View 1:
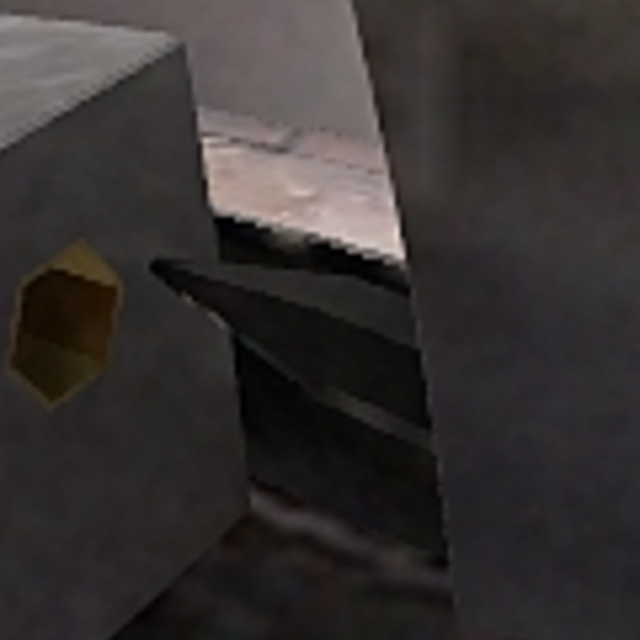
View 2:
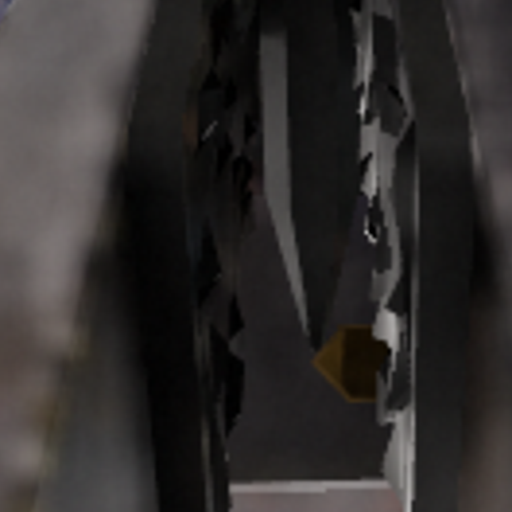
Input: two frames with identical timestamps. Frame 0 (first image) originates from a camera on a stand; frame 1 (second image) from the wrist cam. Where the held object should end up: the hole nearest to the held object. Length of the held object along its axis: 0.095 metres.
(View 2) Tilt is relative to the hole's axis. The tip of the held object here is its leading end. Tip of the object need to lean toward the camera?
No
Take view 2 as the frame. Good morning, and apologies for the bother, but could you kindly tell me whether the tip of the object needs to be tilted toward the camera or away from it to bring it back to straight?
Away
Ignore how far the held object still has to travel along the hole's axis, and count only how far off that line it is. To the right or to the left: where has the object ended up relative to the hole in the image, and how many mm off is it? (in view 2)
To the left, 5.2 mm
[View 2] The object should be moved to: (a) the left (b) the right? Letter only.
b
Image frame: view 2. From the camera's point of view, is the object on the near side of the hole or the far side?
The near side.
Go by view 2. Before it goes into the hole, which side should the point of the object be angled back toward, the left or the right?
It should be angled back toward the left.
